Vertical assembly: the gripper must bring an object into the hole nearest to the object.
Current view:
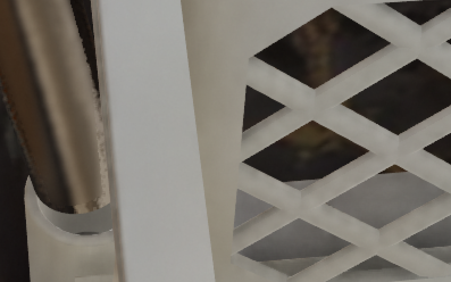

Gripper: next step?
Tilt the object's rear end 9.9 deg right and 6.1 deg toward the camera, pivoting on its lower end. Shift the object 0.9 mm right and 2.3 mm away from the camera. Then slide it straight in.
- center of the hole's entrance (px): [87, 191]
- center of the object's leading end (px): [80, 173]
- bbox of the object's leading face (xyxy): [32, 135, 129, 214]
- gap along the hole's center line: 9.3 mm
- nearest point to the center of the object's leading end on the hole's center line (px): [86, 161]
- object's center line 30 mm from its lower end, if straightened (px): [78, 67]
